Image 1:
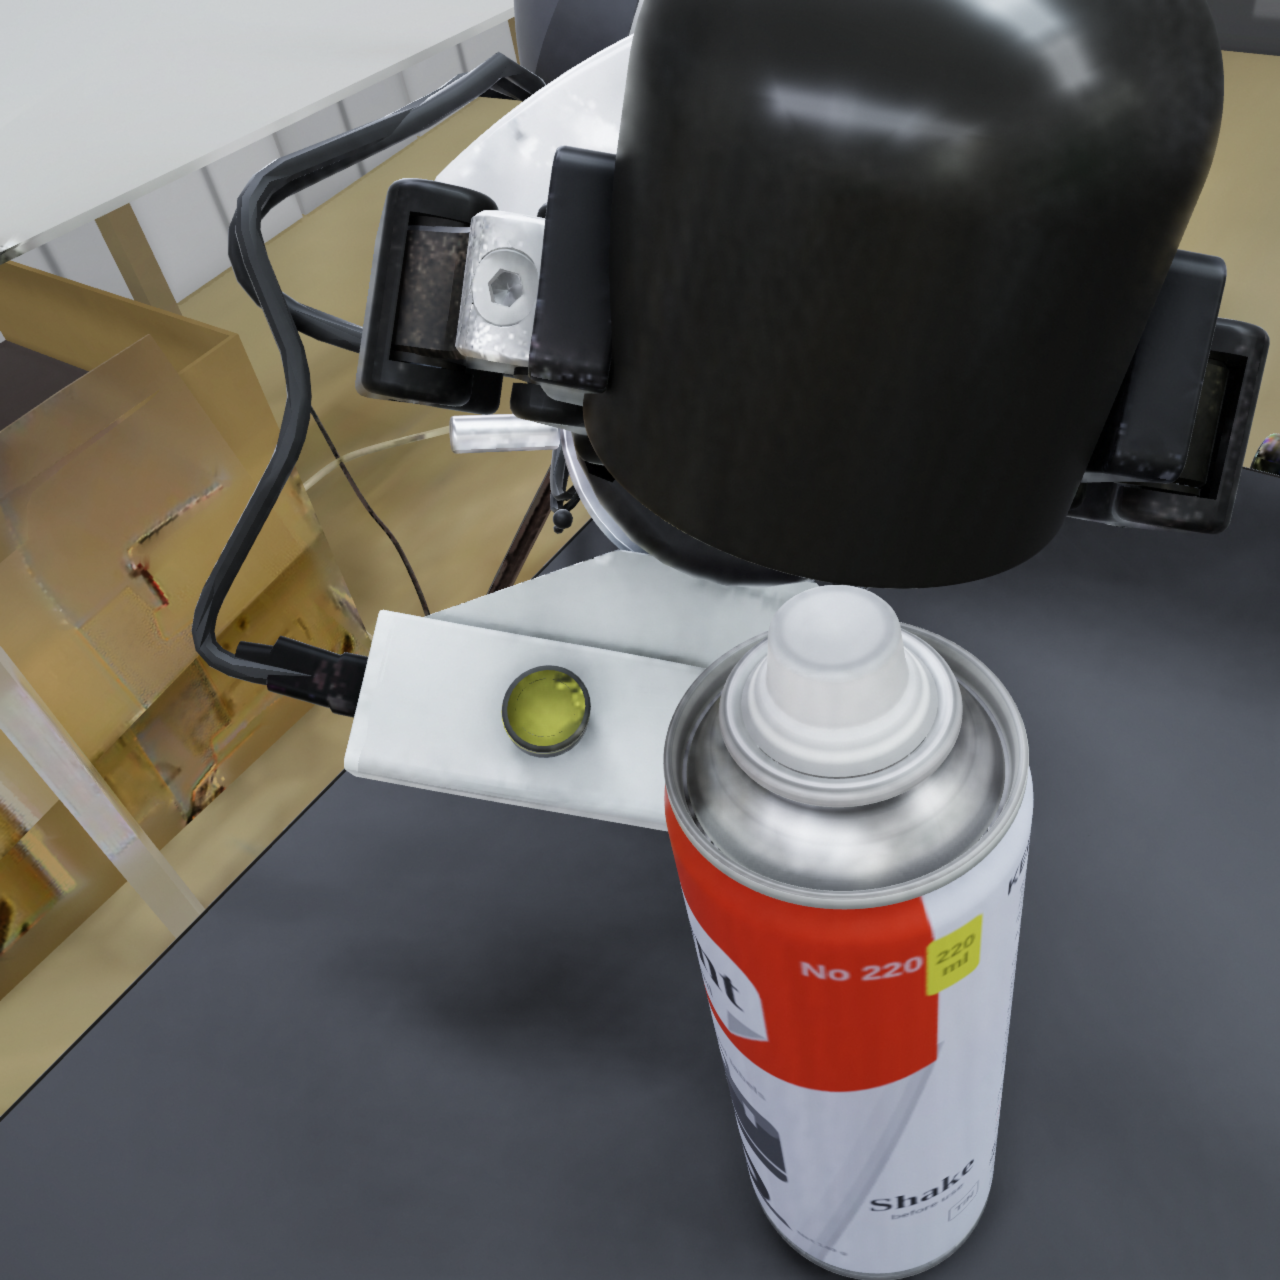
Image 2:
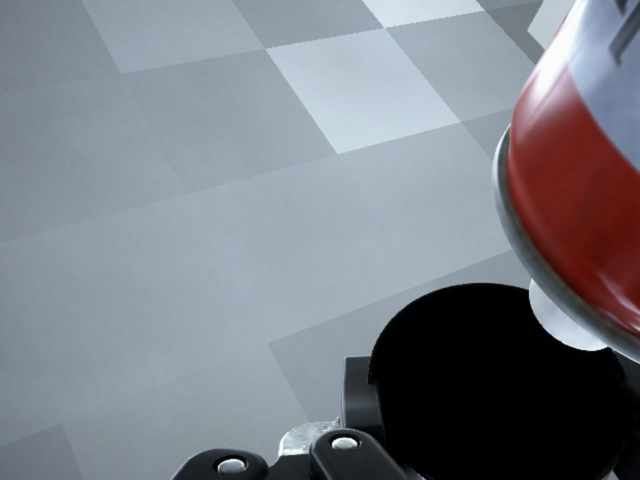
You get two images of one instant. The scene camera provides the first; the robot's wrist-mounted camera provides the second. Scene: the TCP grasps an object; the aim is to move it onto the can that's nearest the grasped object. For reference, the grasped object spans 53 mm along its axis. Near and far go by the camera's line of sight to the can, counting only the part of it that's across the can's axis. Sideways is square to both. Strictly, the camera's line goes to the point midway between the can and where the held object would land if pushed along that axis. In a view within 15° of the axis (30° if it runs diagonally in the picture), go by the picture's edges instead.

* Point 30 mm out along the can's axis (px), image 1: (821, 436)
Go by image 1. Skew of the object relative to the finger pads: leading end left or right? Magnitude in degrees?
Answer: 0°
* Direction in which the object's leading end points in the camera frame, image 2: [-0.05, -0.69, -0.73]
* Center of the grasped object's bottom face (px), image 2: (496, 381)
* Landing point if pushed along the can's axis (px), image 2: (574, 301)
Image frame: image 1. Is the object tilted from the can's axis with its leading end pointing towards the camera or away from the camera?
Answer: Towards
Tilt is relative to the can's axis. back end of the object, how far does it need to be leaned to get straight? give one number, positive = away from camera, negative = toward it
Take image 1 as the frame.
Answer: -6°
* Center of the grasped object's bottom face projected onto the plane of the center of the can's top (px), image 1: (838, 635)
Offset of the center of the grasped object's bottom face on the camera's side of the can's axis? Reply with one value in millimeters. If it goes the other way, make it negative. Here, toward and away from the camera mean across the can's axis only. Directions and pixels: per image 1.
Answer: 2
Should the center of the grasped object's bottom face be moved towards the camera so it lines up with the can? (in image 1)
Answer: No
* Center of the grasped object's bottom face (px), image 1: (826, 434)
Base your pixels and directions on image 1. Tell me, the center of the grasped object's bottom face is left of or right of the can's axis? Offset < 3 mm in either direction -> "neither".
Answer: neither
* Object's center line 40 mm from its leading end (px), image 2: (475, 470)
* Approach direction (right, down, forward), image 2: [0.23, -0.58, -0.78]
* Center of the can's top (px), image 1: (834, 627)
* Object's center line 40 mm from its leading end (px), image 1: (930, 44)
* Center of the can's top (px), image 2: (573, 308)
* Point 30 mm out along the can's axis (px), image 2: (498, 384)
